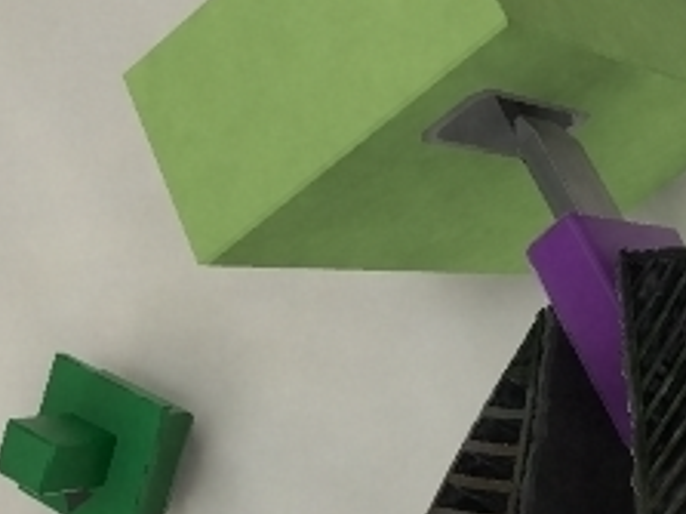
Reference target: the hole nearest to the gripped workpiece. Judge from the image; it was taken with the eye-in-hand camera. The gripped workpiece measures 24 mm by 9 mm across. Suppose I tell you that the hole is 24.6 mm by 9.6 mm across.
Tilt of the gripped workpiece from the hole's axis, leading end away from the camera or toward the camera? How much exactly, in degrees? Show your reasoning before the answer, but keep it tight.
If it were straight, the gripped workpiece would be seen about 68° from end-on
It's seen about 62° from end-on
Its tail end leans 68 - 62 = 6° toward the camera, so its leading end points away from the camera
So: Away, 6°
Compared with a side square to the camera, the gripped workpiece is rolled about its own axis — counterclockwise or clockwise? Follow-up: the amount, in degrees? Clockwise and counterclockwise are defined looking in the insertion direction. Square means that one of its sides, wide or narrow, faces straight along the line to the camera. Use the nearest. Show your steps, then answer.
Across its leading end, its midline runs from (529, 125) to (540, 115)
Square to the camera, that would run from (527, 124) to (541, 116)
So it's rolled about 26° counterclockwise
So: Counterclockwise, 26°
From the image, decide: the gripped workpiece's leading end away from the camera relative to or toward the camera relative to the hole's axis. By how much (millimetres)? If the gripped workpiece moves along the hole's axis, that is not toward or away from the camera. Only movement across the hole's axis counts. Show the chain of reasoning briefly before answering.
Leading end at (534, 120), hole at (510, 126)
Gap along the axis ≈ 2.3 mm
Pushed straight in, it lands at (526, 105)
Its miss has a component of 10.8 px toward the camera
Scale that way ≈ 2.94 px/mm
Offset = 10.8 / 2.94 = 3.7 mm
So: Toward, 3.7 mm
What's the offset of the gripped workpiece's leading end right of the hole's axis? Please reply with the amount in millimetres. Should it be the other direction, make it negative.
+3.1
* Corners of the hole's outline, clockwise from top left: (429, 137), (486, 93), (583, 116), (531, 155)
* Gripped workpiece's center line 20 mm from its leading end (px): (607, 248)
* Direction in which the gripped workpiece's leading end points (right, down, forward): [-0.47, -0.74, 0.48]
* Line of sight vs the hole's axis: 68°
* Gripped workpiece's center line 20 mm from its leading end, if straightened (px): (606, 254)
